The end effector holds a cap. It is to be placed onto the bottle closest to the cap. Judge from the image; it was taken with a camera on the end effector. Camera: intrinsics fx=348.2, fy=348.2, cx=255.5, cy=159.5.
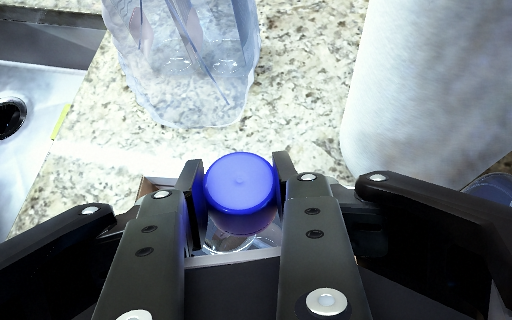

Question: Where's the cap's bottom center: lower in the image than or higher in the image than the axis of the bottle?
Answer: Higher
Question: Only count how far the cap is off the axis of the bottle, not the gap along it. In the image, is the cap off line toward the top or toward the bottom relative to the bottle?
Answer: Toward the top
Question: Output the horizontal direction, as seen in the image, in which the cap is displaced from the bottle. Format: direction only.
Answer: right
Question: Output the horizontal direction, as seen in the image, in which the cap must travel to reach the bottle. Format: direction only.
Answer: left
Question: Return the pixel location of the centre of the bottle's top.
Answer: [216, 214]
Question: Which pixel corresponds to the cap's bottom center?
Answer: [243, 206]
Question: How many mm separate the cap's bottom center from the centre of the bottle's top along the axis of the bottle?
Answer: 5 mm
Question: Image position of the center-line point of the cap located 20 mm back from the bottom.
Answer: [240, 182]
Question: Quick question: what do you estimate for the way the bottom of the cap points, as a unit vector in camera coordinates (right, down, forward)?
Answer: [0.03, 0.57, 0.82]
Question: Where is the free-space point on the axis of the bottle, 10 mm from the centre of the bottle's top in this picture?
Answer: [211, 208]
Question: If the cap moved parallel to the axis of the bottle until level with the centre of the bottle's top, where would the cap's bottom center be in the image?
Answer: [245, 209]
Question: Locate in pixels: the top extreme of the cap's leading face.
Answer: [244, 177]
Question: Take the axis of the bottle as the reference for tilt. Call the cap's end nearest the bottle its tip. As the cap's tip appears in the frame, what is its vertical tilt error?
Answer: Tip tilted down
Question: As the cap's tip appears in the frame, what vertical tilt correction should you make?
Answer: Tip tilted up
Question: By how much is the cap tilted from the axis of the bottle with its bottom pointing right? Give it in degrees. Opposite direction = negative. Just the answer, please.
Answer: -5
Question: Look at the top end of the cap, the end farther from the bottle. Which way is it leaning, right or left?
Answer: Right
